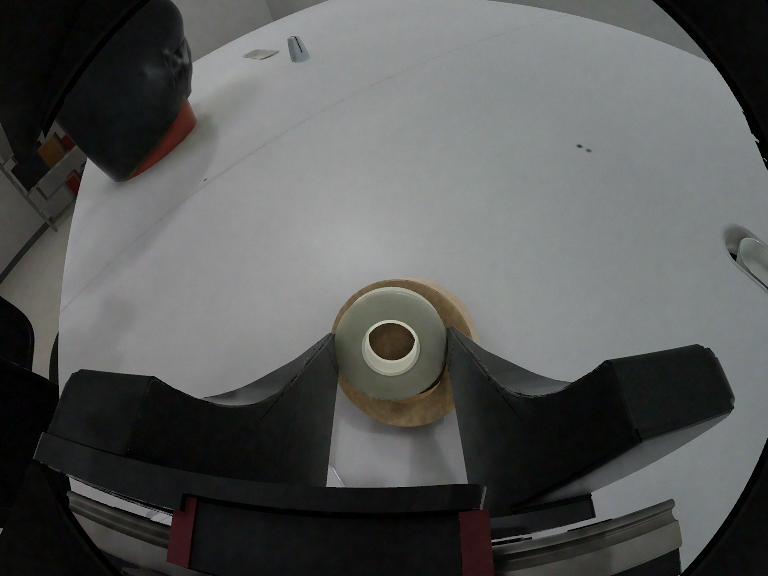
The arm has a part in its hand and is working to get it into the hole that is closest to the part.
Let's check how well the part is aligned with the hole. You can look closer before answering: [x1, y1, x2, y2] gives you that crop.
[270, 190, 520, 440]
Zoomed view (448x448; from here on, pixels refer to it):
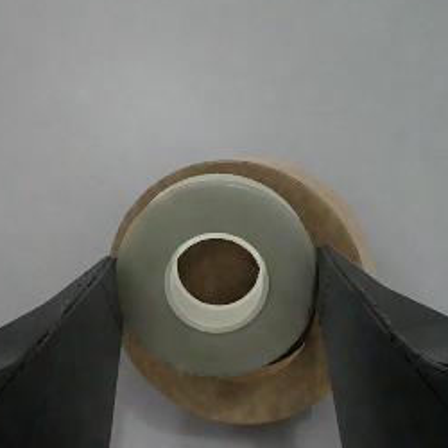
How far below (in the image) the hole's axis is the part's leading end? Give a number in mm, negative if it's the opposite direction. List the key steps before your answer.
Leading end at (218,265), hole at (228,299)
Gap along the axis ≈ 12.0 mm
Pushed straight in, it lands at (232,256)
Its miss has a component of 42.6 px up in the image
Scale that way ≈ 3.53 px/mm
Offset = 42.6 / 3.53 = 12.1 mm
Final answer: -12.1
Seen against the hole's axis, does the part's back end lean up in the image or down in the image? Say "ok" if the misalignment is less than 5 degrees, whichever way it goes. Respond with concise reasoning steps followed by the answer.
Leading end at (218,265)
10 mm back along its center line: (217,275)
If it were straight, that would be at (204,273)
The difference has a component of 1.2 px down in the image
At about 4.04 px/mm, that's 1.2 / 4.04 = 0.3 mm
Its back end leans asin(0.3 / 10) = 2° that way, so its leading end points up in the image
Final answer: ok
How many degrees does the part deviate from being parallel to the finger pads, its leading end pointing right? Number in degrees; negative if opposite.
0
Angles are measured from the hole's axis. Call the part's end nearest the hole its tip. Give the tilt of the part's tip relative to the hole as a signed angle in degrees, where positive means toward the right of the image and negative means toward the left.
-17°
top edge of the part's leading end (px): (218,173)
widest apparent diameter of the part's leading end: 184 px
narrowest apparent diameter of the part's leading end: 177 px
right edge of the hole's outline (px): (315,306)
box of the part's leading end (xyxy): [126, 173, 310, 351]
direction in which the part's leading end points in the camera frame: [0.05, -0.10, 0.99]
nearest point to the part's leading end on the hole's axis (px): (213,310)
